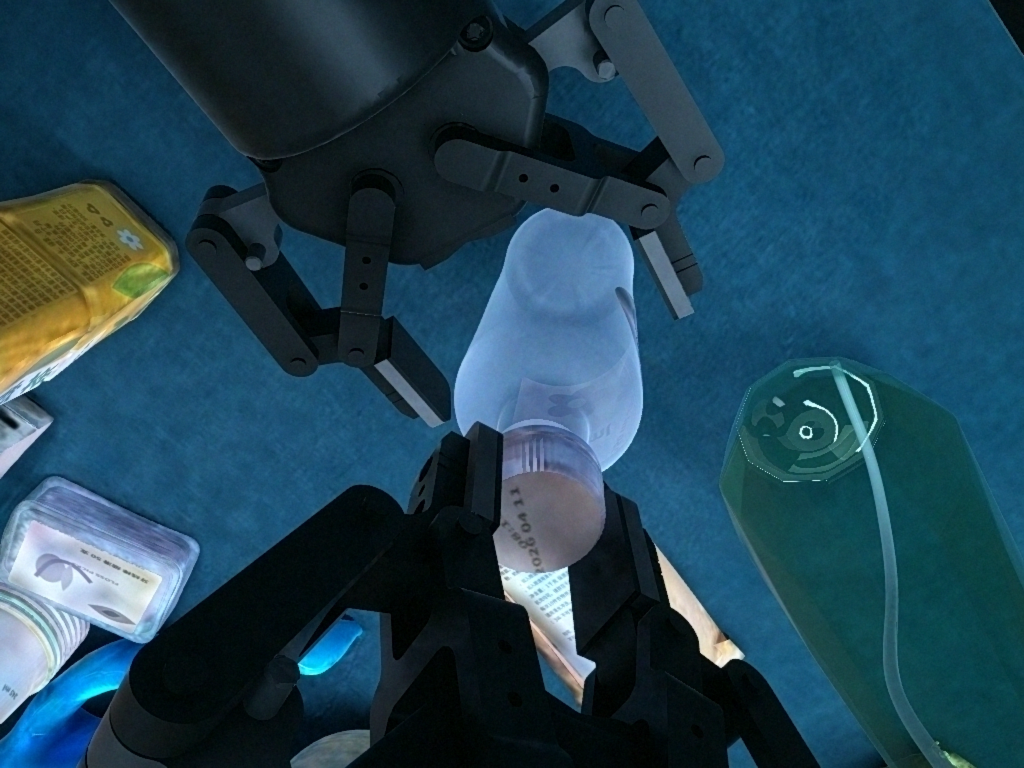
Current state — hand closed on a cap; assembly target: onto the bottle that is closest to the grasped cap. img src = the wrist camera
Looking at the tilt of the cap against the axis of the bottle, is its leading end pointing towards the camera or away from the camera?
towards
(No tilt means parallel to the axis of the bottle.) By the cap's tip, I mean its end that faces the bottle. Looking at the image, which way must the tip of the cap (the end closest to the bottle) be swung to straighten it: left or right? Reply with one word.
right
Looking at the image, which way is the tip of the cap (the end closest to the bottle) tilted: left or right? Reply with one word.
left
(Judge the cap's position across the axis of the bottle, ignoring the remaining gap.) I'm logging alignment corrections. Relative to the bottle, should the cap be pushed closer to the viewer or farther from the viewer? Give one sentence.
It should be pushed closer to the viewer.
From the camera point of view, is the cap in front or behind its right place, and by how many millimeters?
Behind, 2.0 mm
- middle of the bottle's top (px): (538, 462)
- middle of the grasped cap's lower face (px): (536, 480)
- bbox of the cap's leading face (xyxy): [471, 424, 601, 532]
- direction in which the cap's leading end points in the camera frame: [-0.02, -0.46, 0.89]
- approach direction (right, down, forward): [0.08, -0.42, 0.90]
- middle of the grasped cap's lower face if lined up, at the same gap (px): (537, 473)
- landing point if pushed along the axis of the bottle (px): (537, 468)
